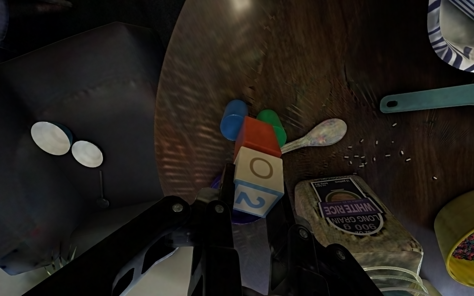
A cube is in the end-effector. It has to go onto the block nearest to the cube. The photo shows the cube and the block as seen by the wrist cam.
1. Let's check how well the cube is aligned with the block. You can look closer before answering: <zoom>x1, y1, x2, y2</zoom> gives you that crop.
<zoom>200, 120, 300, 220</zoom>
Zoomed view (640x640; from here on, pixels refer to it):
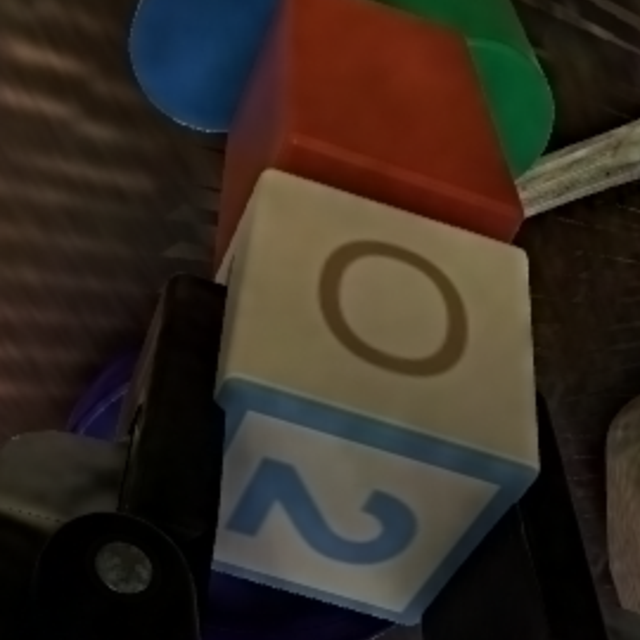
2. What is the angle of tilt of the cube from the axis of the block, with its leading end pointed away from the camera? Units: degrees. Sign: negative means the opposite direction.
-13
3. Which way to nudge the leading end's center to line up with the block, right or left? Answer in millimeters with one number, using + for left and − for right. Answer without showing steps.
-2
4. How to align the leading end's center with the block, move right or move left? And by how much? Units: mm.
Right, 2 mm
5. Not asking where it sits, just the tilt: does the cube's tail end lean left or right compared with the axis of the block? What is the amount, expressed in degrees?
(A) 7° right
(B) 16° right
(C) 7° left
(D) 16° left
C
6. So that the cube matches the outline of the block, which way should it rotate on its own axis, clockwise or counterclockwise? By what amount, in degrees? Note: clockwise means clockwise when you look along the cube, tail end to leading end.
Clockwise, 1°
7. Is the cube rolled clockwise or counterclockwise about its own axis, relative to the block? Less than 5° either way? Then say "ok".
ok
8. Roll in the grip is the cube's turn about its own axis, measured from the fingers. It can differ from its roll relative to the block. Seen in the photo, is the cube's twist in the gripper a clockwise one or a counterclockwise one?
It's a counterclockwise twist.
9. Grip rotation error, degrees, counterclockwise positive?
+2°
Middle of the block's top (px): (361, 277)
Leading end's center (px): (349, 294)
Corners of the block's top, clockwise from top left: (288, 131), (531, 214), (427, 408), (202, 337)
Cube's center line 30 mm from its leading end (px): (330, 513)
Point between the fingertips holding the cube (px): (326, 395)
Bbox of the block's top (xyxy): [202, 131, 531, 408]
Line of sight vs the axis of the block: 32°
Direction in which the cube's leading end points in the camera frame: [0.13, -0.65, 0.75]
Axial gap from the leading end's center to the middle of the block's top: 5 mm
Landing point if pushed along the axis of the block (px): (348, 272)
